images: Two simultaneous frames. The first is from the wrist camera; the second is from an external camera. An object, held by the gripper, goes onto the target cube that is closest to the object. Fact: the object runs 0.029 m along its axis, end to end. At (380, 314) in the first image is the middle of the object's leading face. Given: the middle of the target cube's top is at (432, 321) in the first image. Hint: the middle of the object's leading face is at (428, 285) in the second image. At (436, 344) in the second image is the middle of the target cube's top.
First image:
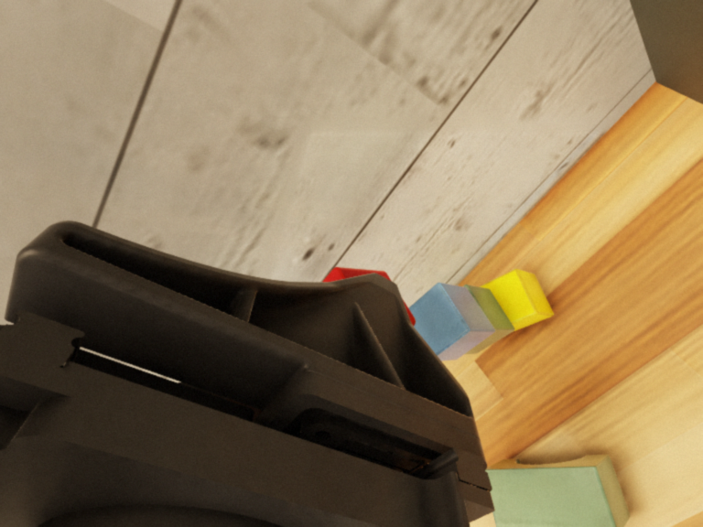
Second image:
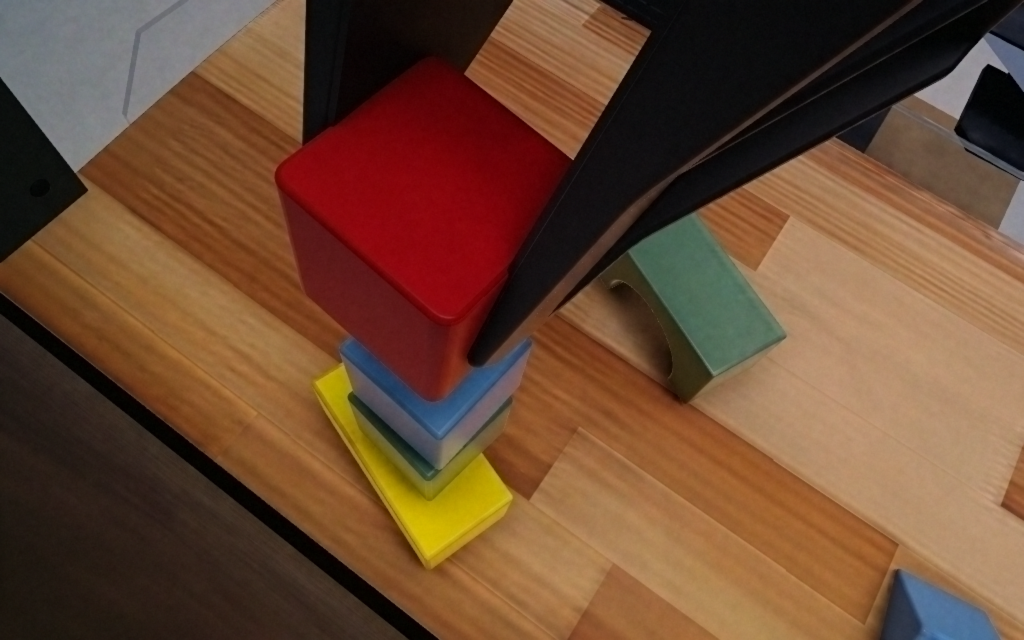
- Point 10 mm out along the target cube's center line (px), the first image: (420, 321)
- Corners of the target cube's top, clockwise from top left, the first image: (399, 315), (437, 281), (469, 329), (426, 363)
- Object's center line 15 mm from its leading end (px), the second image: (433, 237)
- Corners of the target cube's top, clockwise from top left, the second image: (335, 347), (433, 257), (535, 340), (440, 441)
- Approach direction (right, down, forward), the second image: [-0.09, 0.41, 0.91]
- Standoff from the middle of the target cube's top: 36 mm
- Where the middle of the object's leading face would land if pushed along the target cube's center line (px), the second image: (430, 364)
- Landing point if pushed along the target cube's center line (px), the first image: (425, 317)
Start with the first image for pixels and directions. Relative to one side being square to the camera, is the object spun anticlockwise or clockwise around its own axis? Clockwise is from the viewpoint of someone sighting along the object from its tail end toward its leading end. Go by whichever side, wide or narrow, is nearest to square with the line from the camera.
Anticlockwise
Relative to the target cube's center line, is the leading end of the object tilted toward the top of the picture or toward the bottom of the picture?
Up
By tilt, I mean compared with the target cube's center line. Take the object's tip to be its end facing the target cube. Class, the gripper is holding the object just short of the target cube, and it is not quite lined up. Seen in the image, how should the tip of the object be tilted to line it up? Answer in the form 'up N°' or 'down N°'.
down 4°
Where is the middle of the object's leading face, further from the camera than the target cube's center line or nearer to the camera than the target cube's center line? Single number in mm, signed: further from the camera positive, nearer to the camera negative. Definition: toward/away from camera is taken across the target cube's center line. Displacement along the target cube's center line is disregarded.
4
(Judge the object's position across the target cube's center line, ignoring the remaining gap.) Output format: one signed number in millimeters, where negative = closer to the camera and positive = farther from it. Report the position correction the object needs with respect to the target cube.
-4
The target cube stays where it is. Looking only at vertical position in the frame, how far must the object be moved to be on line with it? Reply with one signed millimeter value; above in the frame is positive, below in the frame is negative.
-2 mm
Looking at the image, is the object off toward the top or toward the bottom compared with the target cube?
It's off toward the top of the image.
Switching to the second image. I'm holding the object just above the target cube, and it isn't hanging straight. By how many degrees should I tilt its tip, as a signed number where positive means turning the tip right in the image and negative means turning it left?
4°
